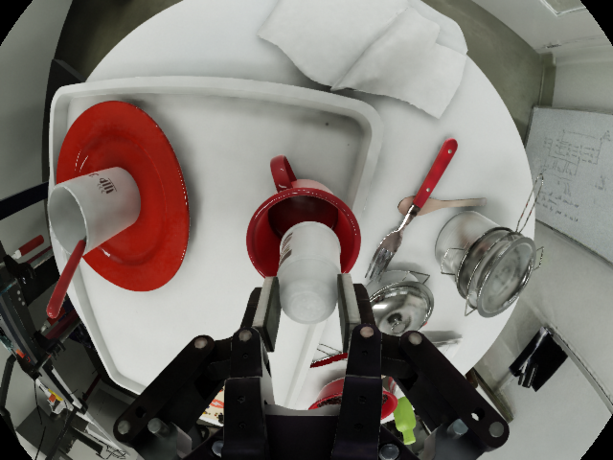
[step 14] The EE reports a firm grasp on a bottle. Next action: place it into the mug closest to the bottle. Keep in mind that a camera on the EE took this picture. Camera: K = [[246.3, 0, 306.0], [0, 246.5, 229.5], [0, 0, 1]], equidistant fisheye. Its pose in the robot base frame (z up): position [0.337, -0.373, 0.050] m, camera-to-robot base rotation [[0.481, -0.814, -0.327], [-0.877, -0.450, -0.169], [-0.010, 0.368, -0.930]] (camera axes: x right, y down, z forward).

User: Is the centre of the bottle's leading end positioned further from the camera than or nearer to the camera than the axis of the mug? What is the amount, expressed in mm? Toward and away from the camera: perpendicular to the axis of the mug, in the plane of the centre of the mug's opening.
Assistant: 0.2 mm nearer
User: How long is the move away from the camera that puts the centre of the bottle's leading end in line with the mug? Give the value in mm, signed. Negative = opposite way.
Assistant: 0.2
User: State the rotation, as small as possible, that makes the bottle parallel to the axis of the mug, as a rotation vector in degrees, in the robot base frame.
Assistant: [2, -1, 0]
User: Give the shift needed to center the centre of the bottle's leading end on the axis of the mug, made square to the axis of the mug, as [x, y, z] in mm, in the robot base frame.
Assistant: [-2.5, 4.2, 0.0]
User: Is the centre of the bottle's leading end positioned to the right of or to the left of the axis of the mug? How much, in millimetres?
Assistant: 4.9 mm right
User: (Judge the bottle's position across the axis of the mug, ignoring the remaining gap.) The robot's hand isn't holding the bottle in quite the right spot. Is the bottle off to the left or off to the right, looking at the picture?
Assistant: It's off to the right.
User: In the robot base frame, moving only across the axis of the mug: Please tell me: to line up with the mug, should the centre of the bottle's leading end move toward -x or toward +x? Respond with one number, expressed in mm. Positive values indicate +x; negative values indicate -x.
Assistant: -2.5
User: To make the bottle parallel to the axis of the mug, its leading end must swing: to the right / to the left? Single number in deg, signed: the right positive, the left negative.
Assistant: -1.1
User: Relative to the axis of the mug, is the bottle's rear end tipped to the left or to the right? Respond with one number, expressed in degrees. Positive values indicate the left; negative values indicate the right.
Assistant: 1.1
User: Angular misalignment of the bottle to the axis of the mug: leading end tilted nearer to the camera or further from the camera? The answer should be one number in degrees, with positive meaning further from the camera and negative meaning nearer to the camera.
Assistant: 1.7
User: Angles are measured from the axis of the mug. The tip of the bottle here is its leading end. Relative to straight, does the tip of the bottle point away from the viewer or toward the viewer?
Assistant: away
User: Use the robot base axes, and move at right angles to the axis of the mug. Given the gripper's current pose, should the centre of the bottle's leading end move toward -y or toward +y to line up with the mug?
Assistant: +y
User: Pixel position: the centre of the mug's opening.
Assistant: [303, 246]
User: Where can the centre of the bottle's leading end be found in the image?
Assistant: [310, 249]
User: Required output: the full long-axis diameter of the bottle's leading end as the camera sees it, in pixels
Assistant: 60
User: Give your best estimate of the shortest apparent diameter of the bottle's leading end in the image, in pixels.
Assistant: 55
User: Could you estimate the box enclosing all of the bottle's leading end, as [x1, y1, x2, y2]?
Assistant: [280, 221, 340, 275]
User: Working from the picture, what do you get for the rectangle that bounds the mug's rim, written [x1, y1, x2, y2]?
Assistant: [252, 195, 355, 288]
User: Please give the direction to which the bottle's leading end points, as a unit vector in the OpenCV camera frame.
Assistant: [0.03, -0.34, 0.94]
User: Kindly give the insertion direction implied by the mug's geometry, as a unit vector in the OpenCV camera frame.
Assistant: [0.01, -0.37, 0.93]
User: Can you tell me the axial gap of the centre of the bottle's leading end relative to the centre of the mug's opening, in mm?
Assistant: 6.6
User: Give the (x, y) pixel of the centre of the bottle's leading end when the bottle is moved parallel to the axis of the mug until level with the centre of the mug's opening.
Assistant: [310, 246]
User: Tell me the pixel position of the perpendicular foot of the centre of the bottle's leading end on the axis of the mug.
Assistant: [303, 250]
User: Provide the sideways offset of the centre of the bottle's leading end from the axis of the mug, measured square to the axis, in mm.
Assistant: 4.9
